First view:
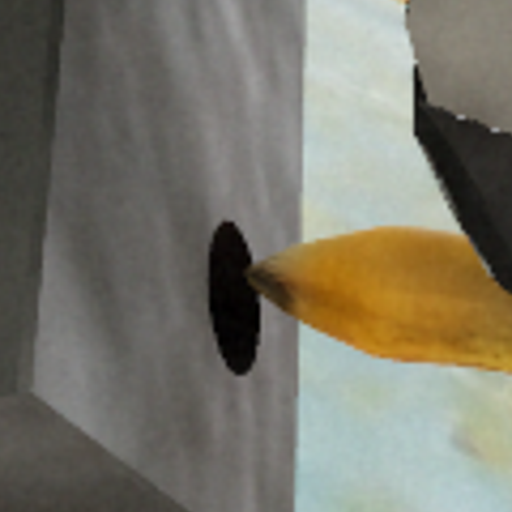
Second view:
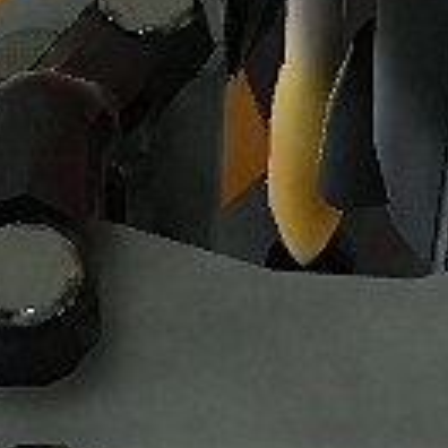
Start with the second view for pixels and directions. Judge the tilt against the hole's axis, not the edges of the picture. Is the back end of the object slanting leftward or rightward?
It slants rightward.

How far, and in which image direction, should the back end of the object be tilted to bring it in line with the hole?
12° to the left

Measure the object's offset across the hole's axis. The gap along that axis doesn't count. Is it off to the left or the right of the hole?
left

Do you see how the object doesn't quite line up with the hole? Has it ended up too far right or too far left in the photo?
It's ended up too far left.

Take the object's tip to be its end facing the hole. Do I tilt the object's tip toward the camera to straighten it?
No.

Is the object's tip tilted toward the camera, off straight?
Yes.

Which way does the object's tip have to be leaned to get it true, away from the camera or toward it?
Away

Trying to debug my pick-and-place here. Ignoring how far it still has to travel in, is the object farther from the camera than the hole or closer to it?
Closer
